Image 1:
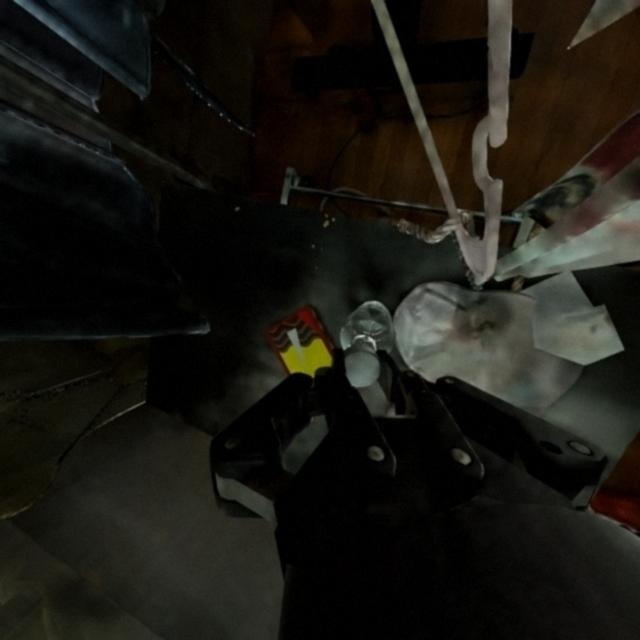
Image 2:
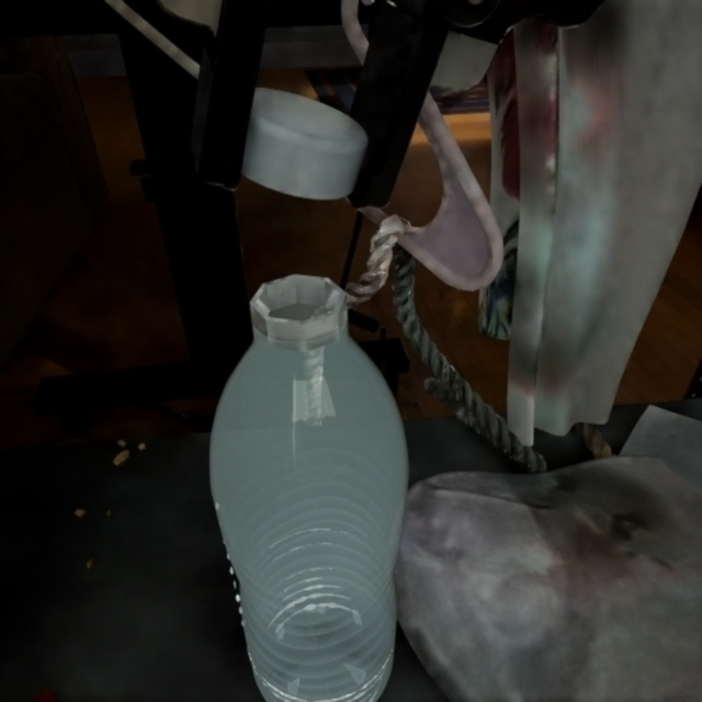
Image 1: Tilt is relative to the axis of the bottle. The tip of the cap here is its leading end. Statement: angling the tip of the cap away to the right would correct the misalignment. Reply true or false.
true
